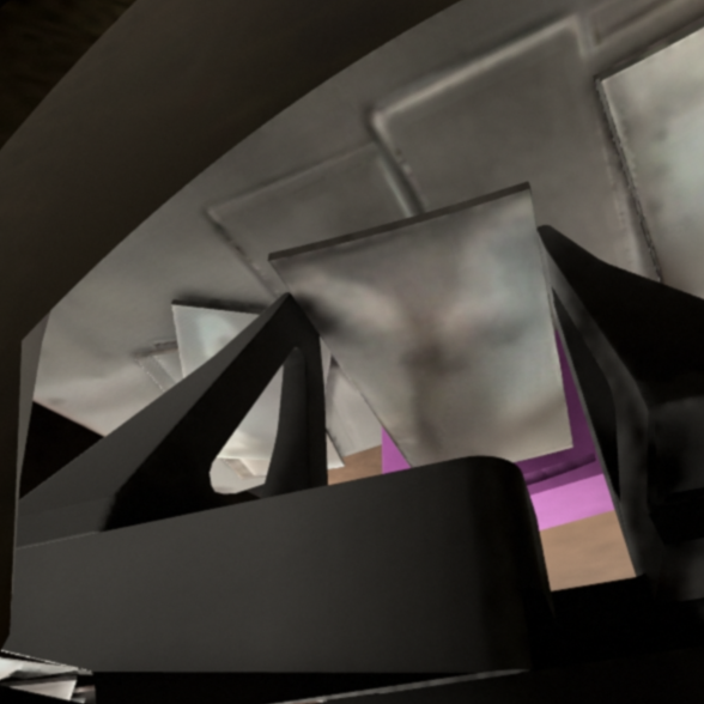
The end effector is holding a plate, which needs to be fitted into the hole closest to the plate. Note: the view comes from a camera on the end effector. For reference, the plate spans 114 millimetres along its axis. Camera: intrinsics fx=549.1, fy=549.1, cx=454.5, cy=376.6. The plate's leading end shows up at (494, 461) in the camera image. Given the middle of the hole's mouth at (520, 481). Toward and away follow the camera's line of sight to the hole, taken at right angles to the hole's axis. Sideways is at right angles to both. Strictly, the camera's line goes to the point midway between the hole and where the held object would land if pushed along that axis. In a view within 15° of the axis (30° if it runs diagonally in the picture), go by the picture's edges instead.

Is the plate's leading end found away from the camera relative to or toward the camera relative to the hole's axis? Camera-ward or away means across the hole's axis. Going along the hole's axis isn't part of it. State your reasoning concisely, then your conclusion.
Leading end at (494, 461), hole at (520, 481)
Gap along the axis ≈ 14.8 mm
Pushed straight in, it lands at (508, 476)
Its miss has a component of 12.3 px away from the camera
Scale that way ≈ 2.21 px/mm
Offset = 12.3 / 2.21 = 5.6 mm
Answer: away

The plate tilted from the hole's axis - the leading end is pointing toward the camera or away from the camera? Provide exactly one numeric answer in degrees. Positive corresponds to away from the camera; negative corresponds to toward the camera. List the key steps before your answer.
Leading end at (494, 461)
50 mm back along its center line: (463, 387)
If it were straight, that would be at (430, 399)
The difference has a component of 12.5 px toward the camera
At about 2.39 px/mm, that's 12.5 / 2.39 = 5.2 mm
Its rear end leans asin(5.2 / 50) = 6° that way, so its leading end points away from the camera
Answer: 6
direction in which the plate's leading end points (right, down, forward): [0.25, 0.58, 0.78]
